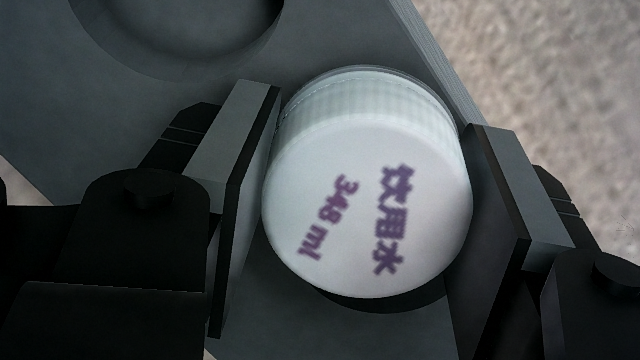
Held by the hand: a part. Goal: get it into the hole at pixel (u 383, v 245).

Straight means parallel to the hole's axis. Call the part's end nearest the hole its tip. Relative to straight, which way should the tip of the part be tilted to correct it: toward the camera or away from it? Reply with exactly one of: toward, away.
toward
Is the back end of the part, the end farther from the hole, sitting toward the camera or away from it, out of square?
Toward the camera
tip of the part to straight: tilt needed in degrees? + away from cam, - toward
-3.8°
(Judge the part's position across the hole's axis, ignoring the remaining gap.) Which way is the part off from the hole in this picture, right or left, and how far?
Left, 2.9 mm
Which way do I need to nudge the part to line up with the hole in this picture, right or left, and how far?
Right, 2.9 mm
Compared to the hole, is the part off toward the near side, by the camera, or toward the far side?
Toward the near side, 21.7 mm.
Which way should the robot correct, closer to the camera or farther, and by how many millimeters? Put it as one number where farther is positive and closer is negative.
+21.7 mm
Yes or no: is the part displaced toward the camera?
Yes
